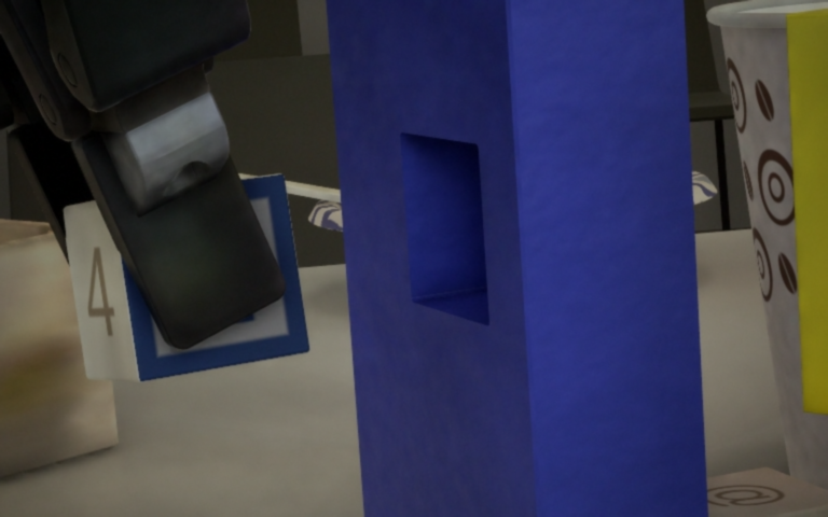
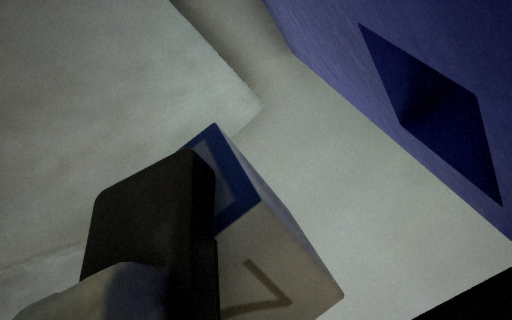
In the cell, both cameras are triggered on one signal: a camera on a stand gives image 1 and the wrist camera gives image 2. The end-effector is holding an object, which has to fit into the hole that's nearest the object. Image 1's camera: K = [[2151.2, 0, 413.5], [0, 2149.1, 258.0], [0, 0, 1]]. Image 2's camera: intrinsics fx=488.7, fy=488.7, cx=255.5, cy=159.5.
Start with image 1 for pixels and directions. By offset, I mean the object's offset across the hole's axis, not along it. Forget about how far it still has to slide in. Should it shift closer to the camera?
Yes
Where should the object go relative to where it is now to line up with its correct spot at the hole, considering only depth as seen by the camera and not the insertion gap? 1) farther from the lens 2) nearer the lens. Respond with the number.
2
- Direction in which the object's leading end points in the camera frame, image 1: [0.89, -0.14, 0.42]
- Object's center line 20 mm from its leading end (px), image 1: (155, 282)
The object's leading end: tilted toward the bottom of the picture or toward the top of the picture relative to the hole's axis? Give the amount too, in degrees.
1 degree up
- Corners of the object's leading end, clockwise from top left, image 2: (214, 119), (288, 208), (347, 298), (261, 198)
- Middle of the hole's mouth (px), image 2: (429, 113)
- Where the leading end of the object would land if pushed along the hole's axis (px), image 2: (416, 99)
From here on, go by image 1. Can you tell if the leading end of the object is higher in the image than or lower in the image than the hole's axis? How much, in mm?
2.5 mm lower
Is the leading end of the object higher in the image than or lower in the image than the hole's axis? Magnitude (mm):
2.5 mm lower
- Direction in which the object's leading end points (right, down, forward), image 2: [0.79, -0.61, -0.04]
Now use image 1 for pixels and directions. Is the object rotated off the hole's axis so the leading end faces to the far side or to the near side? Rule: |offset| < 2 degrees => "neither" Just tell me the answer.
neither
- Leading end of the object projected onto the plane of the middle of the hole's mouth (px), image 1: (439, 241)
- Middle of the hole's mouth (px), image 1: (443, 226)
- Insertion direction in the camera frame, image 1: [0.90, -0.13, 0.41]
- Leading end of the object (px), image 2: (277, 204)
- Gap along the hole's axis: 33.1 mm
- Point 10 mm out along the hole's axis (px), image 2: (386, 146)
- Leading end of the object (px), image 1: (266, 265)
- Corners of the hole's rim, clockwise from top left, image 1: (399, 132), (478, 144), (489, 326), (411, 301)
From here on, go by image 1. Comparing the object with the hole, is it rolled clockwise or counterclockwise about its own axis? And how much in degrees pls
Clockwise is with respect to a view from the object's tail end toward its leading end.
9 degrees counterclockwise
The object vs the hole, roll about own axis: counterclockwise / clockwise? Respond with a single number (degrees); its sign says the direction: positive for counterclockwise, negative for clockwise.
9
